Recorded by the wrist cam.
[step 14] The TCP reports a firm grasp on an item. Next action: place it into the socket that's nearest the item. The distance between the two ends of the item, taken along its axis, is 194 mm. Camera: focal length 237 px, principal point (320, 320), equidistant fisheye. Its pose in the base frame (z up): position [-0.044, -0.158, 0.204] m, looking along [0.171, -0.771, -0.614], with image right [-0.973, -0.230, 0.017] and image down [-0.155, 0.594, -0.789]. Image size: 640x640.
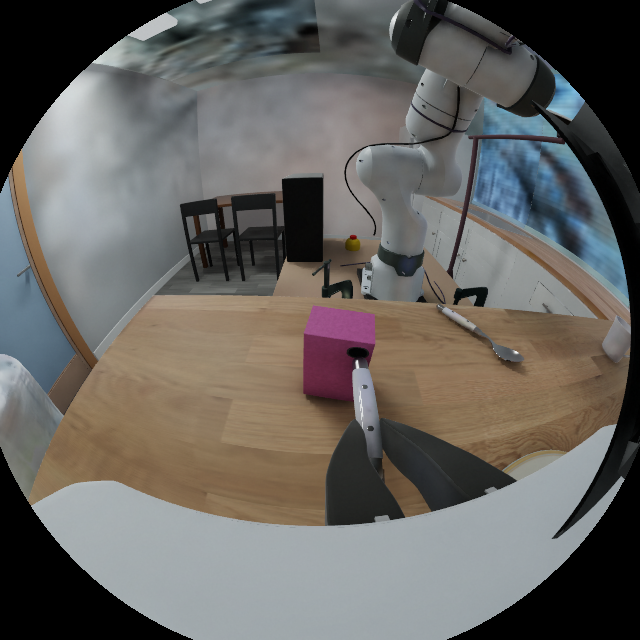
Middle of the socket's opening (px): (357, 352)
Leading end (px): (358, 357)
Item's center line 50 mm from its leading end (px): (366, 410)
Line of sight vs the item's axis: 46°
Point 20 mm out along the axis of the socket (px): (356, 372)
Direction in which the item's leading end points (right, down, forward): [0.01, -0.59, 0.81]
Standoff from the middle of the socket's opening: 0.7 mm
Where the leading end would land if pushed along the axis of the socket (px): (358, 357)
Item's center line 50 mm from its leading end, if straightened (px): (354, 411)

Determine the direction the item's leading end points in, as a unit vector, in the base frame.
[0.22, -0.98, -0.03]

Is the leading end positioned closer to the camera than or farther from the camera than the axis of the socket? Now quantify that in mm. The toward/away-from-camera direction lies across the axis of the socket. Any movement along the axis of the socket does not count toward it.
Farther, 4.7 mm

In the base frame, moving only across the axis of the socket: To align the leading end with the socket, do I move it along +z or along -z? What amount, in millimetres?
+z, 4.6 mm

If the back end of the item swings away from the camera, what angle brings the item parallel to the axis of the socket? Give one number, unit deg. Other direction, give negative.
1

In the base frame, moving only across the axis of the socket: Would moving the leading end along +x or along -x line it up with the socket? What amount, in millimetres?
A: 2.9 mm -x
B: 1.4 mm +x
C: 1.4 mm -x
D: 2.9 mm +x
B

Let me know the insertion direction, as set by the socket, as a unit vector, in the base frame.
[0.07, -1.00, 0.00]
